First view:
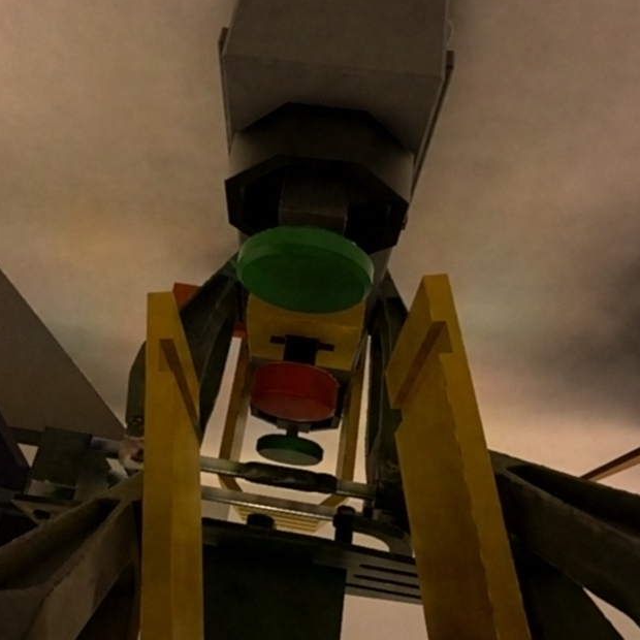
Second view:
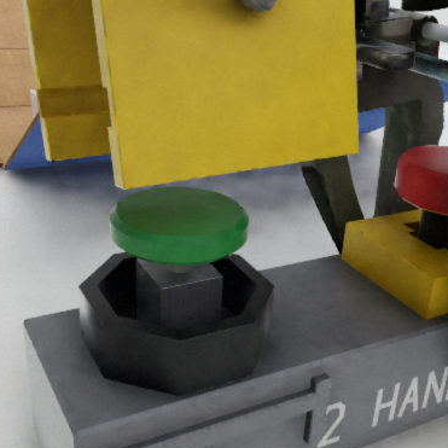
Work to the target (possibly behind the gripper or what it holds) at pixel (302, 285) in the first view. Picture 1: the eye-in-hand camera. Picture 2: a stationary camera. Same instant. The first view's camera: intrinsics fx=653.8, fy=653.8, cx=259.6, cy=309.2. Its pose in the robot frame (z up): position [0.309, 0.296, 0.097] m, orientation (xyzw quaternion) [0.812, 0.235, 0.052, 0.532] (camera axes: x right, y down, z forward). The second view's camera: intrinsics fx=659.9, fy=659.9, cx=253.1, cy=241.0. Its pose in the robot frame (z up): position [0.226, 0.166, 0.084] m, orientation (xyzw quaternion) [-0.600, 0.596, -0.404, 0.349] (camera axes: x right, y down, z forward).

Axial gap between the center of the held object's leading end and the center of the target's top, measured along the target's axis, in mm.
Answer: 12.5 mm
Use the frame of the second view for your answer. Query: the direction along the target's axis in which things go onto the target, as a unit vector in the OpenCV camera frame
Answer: [-0.07, 0.90, 0.43]
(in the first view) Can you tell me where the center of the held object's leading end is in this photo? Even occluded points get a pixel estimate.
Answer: (294, 337)
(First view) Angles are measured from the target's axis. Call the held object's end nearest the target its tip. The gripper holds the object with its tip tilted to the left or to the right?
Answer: The tip is tilted to the left.
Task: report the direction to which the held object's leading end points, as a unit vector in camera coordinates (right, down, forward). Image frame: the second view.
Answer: [0.07, 0.96, 0.26]
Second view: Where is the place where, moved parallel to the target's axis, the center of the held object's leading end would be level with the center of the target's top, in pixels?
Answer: (187, 208)
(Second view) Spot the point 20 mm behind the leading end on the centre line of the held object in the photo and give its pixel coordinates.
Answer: (179, 64)
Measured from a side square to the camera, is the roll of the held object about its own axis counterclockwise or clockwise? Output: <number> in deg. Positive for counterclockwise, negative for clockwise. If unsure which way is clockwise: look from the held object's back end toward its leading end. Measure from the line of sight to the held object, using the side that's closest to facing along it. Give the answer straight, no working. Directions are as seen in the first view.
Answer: -3.9
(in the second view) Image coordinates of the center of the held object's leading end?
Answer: (188, 156)
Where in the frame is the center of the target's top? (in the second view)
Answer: (180, 209)
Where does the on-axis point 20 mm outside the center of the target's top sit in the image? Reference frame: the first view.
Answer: (289, 364)
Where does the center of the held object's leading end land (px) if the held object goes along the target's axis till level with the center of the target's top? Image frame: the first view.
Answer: (302, 289)
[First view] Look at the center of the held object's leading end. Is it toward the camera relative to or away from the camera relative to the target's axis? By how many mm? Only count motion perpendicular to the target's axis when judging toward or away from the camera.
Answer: 1.7 mm away
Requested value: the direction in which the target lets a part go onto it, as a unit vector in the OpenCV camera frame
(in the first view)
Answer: [0.17, -0.89, 0.43]
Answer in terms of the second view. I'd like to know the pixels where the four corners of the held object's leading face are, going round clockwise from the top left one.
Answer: (45, 160), (227, 136), (359, 152), (123, 189)
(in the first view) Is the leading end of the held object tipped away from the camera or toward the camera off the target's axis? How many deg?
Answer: 2.2 deg away
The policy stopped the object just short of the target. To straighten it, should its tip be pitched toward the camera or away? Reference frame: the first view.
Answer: Its tip should be pitched toward the camera.
